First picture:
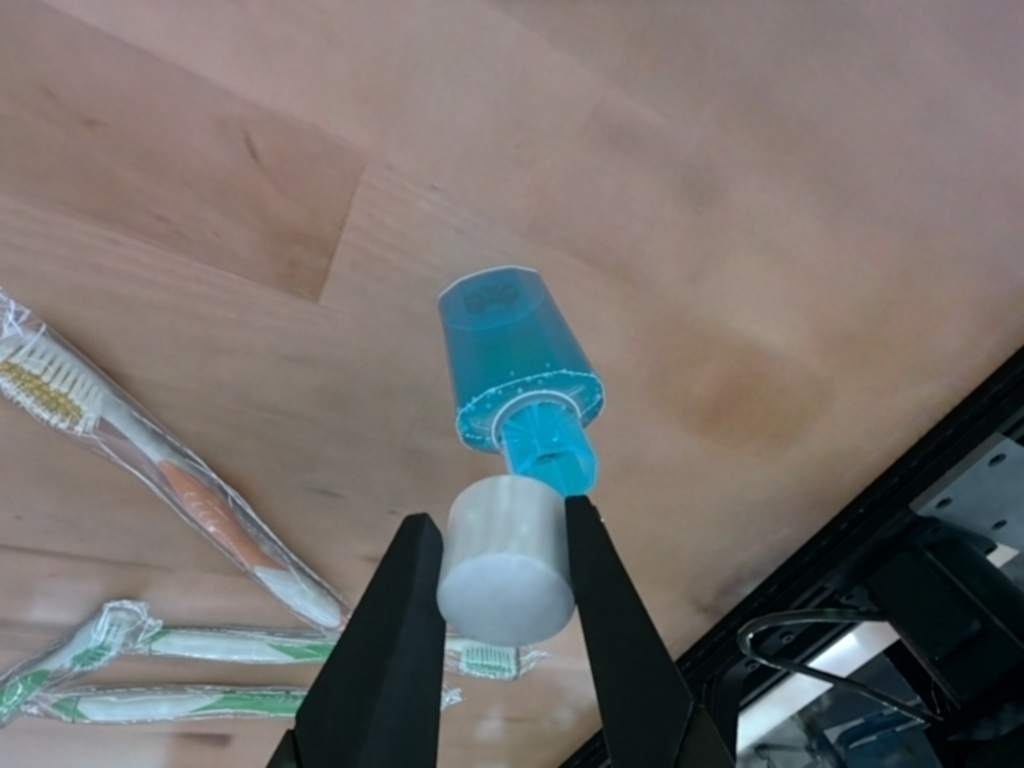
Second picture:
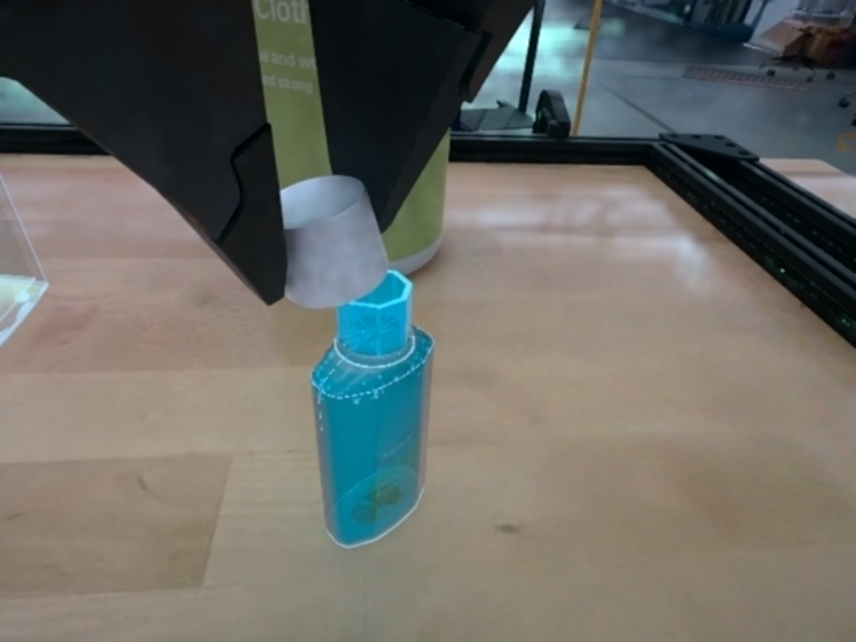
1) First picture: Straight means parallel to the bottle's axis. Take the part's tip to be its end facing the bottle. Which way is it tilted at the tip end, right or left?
right
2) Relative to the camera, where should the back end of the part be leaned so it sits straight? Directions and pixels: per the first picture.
Away from the camera
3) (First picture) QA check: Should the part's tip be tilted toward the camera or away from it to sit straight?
The tip should be tilted 8° toward the camera.
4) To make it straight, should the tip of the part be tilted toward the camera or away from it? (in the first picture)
The tip should be tilted 8° toward the camera.
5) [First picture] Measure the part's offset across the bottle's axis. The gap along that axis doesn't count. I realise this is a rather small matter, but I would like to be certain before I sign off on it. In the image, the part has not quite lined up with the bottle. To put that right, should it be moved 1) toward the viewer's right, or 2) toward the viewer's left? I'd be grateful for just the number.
1
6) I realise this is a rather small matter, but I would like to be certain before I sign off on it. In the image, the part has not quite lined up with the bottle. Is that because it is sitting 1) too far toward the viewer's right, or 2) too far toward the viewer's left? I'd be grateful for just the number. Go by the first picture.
2
